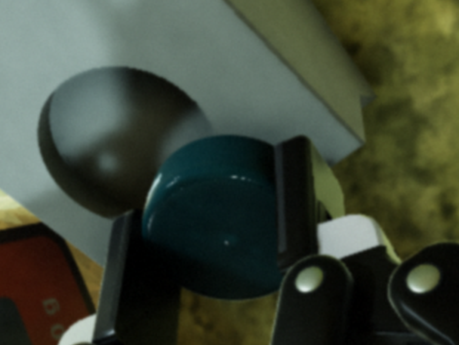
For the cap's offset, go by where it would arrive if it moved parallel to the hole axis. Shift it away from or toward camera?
Toward
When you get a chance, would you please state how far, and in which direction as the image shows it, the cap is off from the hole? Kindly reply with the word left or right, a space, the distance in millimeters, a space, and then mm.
right 28.3 mm
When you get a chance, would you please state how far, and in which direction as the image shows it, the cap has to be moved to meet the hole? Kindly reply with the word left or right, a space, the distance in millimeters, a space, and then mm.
left 28.3 mm
